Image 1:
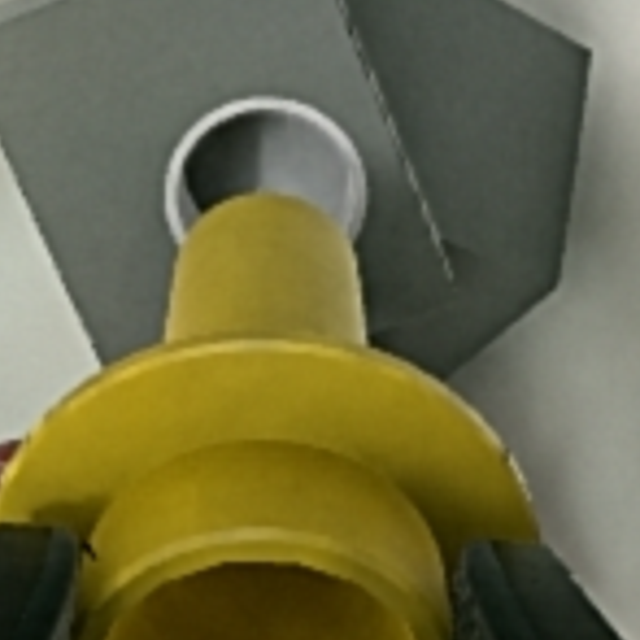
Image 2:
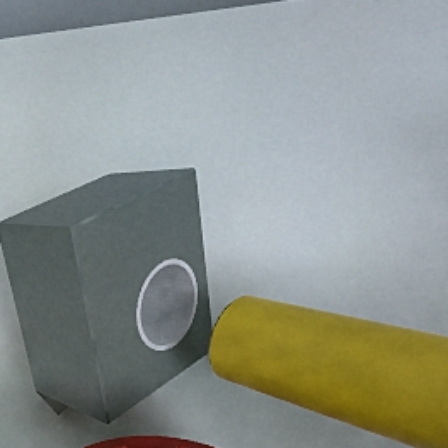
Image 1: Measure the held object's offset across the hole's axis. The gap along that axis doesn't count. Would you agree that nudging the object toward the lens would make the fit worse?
No
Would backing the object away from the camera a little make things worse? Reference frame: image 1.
Yes
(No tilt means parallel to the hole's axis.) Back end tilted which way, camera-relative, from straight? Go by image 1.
Away from the camera.
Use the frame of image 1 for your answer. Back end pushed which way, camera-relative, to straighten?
Toward the camera.
